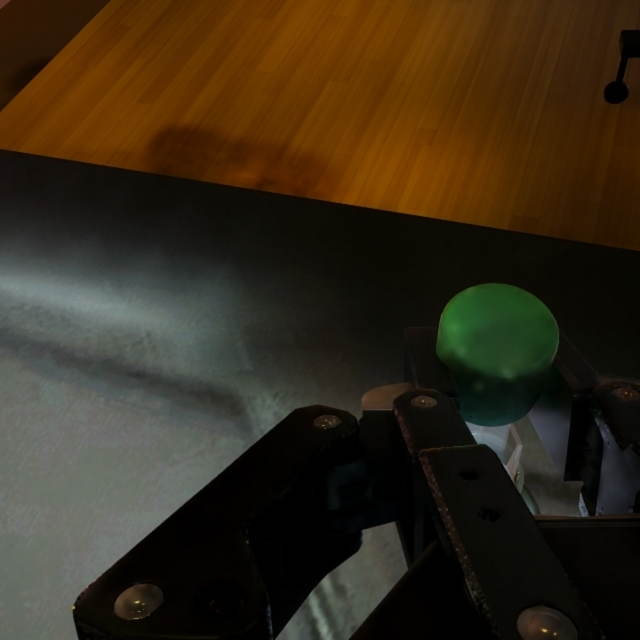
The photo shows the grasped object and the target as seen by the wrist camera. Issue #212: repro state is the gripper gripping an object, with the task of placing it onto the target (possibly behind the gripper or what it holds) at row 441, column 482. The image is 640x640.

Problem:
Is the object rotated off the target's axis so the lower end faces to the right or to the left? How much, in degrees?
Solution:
4 degrees left

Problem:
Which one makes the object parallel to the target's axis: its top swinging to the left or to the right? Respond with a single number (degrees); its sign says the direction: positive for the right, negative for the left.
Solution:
-4

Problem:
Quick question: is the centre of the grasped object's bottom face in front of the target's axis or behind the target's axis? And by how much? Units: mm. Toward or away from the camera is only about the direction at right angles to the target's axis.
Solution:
3.4 mm behind

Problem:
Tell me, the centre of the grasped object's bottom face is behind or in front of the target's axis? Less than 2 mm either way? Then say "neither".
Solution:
Behind

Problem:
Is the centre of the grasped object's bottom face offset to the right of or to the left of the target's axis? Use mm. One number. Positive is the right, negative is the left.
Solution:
-1.2

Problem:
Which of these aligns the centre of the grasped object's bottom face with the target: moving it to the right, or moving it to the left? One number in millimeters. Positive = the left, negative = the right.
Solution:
-1.2

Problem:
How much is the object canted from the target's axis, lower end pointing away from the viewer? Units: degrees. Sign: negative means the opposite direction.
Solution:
-1

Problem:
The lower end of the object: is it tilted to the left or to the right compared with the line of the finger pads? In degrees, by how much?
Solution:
1 degree right
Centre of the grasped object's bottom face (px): (485, 380)
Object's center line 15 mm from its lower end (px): (494, 346)
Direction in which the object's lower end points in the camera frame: [0.07, 0.59, 0.81]
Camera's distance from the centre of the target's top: 18.4 cm
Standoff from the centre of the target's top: 26.1 mm
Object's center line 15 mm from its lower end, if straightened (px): (489, 346)
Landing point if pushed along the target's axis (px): (479, 429)
